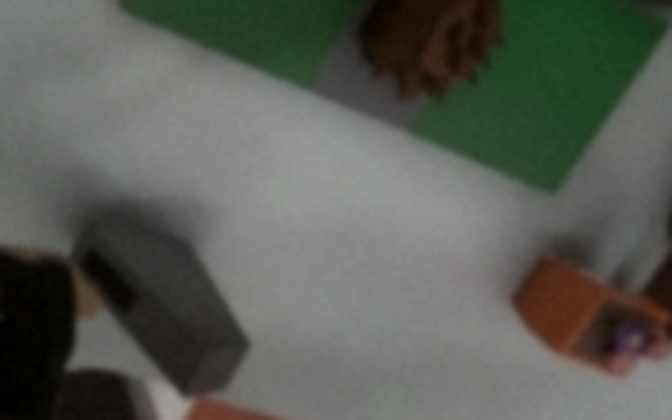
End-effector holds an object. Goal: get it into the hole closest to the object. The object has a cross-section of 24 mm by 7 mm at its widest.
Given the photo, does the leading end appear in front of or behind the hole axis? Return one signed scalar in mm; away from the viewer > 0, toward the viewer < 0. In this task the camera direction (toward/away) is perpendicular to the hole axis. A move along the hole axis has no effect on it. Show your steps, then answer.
Leading end at x=76, y=284, hole at x=107, y=279
Gap along the axis ≈ 21.8 mm
Pushed straight in, it lands at x=124, y=281
Its miss has a component of 16.5 px toward the viewer
Scale that way ≈ 2.22 px/mm
Offset = 16.5 / 2.22 = 7.4 mm
=> -7.4
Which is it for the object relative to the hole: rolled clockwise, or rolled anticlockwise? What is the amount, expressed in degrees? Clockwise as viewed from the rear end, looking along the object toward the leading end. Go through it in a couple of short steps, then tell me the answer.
Across its leading end, its midline runs from x=71, y=293 to x=82, y=274
Matched to the hole, that would run from x=71, y=293 to x=82, y=275
So it's rolled about 1° anticlockwise
=> anticlockwise, 1°
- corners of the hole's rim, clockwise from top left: x=90, y=243, x=138, y=295, x=126, y=317, x=80, y=264
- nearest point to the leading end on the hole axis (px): x=60, y=282
